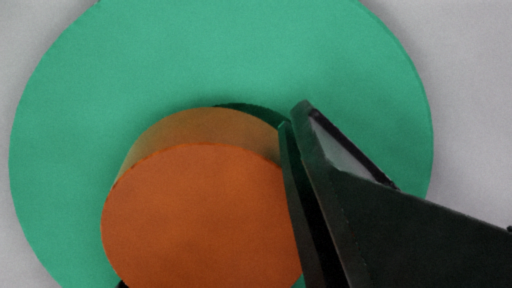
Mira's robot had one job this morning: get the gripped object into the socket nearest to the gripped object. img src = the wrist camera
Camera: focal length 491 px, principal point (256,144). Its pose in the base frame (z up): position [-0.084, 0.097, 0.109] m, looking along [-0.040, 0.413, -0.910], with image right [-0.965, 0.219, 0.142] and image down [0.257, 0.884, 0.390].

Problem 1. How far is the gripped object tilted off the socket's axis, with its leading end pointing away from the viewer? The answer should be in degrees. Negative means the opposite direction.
-2.1
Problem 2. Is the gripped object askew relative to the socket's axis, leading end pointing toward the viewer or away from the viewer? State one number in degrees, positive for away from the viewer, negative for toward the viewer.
-2.1
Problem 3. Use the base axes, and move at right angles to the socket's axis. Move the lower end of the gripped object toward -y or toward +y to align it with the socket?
+y
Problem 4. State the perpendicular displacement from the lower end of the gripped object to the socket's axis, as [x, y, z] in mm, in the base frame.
[-3.9, 4.2, 0.0]
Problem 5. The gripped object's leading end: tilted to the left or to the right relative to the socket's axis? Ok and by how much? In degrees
7.4 degrees right
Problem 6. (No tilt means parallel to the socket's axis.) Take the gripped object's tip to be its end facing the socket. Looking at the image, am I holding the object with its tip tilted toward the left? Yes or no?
No
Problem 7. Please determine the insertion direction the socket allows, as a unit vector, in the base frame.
[0.00, 0.00, -1.00]
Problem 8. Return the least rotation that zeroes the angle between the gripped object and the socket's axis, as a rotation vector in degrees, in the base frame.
[1, -8, 0]
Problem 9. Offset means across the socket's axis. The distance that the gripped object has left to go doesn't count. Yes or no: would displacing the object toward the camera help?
No
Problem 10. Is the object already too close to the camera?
Yes
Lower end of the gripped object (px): (213,192)
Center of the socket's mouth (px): (234,186)
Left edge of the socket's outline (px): (146,202)
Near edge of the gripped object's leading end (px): (197,107)
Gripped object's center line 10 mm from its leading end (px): (210,221)
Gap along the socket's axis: 7.8 mm
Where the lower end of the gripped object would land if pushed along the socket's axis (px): (211,174)
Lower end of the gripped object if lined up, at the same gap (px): (237,204)
